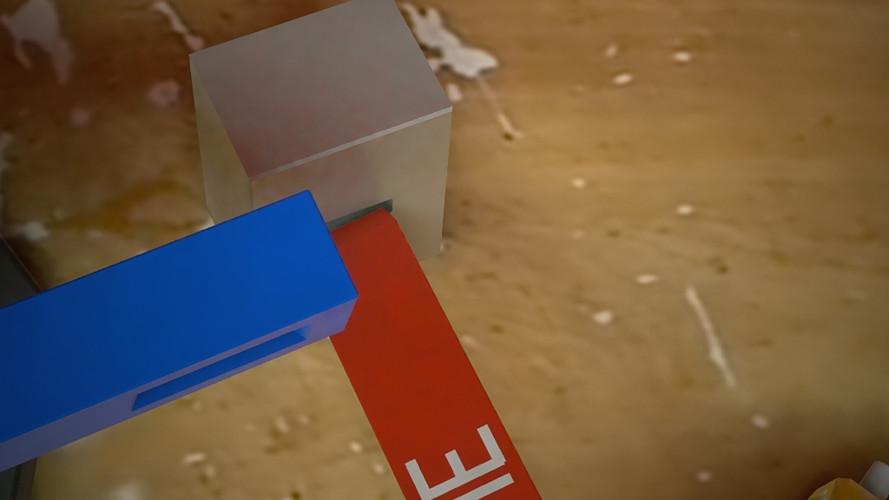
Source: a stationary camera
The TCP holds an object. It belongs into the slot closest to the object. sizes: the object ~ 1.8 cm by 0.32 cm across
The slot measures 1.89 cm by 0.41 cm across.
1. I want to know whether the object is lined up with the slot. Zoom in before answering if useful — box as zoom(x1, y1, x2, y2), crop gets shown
zoom(210, 60, 650, 500)
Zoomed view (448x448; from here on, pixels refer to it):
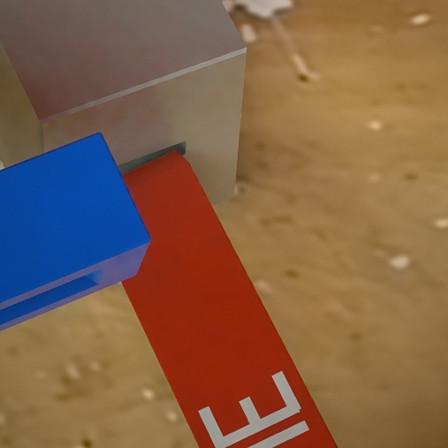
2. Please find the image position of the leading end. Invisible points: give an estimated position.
[131, 172]
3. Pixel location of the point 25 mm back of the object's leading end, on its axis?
[189, 290]
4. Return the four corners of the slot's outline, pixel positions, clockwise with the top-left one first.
[77, 180], [186, 140], [185, 154], [78, 193]
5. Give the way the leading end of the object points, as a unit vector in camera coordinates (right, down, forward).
[-0.39, -0.73, 0.56]
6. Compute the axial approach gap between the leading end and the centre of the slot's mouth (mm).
0.7
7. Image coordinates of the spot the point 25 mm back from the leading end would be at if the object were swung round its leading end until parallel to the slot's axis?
[194, 298]
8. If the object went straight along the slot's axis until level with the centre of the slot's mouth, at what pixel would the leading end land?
[129, 169]
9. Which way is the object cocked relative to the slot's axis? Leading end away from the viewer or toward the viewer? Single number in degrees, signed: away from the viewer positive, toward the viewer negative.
7.0
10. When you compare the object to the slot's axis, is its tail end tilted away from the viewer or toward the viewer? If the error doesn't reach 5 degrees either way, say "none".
Toward
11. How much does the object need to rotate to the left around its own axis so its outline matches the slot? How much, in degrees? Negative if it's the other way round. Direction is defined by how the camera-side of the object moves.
-11.1
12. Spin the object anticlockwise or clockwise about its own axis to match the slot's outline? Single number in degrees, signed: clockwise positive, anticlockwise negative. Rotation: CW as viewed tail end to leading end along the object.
11.1
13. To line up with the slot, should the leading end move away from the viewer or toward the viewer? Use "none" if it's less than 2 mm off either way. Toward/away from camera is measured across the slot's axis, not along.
none
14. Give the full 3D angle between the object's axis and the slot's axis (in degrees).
7.0
